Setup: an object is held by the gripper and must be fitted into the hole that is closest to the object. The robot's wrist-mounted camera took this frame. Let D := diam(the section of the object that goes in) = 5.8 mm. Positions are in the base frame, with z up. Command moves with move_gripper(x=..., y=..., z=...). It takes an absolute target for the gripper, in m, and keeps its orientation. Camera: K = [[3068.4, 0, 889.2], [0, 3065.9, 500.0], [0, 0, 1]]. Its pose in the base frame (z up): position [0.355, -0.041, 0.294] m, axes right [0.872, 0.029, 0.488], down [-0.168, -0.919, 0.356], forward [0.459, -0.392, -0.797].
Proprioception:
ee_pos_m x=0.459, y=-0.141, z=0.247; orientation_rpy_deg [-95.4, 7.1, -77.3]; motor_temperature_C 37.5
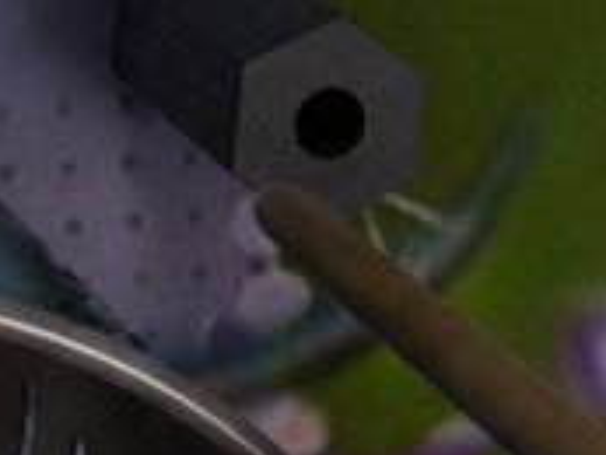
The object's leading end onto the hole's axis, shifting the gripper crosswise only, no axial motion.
move_gripper(x=0.470, y=-0.139, z=0.247)

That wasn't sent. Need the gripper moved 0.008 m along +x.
move_gripper(x=0.467, y=-0.141, z=0.247)
